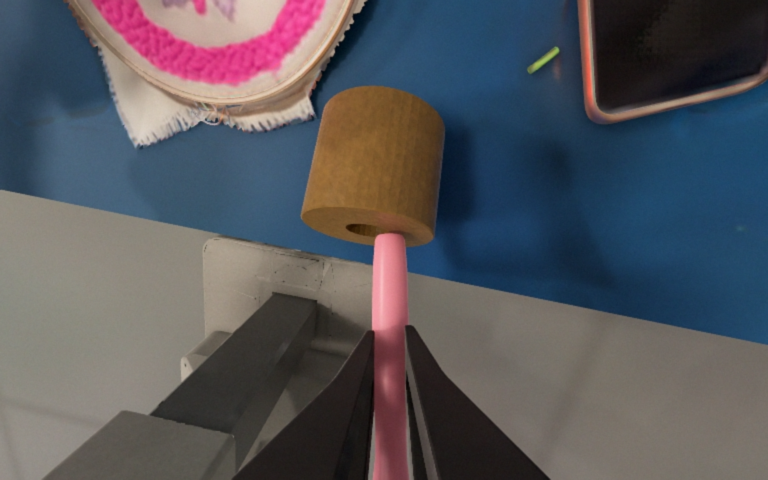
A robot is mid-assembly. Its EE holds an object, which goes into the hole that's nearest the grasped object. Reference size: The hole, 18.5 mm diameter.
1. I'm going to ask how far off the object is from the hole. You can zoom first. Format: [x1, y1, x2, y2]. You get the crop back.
[260, 180, 480, 400]
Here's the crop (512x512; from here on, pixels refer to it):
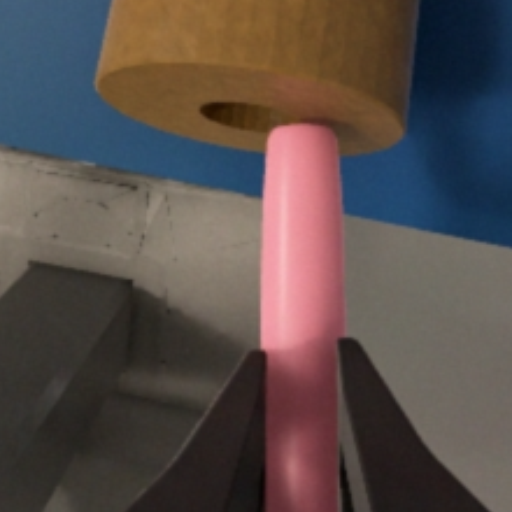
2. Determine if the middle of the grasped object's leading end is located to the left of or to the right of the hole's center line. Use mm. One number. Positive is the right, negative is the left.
9.2
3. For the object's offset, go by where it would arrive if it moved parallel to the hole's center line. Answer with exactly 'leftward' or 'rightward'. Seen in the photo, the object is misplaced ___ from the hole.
rightward
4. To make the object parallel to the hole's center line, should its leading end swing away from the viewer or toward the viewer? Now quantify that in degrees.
0°
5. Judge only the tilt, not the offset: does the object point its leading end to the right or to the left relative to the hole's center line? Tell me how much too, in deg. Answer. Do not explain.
Left, 8°
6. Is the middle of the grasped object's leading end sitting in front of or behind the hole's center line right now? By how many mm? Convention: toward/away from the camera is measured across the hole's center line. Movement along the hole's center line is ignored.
In front, 6.2 mm
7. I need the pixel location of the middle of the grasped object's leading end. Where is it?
(302, 132)
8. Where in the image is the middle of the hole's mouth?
(250, 118)
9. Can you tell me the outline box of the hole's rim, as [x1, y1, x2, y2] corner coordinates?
[198, 101, 302, 133]
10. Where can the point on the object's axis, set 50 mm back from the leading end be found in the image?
(303, 450)
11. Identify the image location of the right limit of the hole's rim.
(302, 126)
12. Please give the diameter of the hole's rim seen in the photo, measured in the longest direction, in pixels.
105 px
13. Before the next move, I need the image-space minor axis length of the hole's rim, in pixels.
27 px
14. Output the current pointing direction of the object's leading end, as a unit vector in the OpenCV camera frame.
[0.00, -0.97, 0.23]
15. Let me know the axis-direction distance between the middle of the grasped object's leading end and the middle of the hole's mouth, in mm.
2.7 mm
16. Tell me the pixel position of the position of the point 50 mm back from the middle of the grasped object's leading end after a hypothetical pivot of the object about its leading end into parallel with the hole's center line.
(258, 447)
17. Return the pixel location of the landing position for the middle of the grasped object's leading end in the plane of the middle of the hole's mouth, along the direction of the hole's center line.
(304, 116)
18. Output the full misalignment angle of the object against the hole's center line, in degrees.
8°
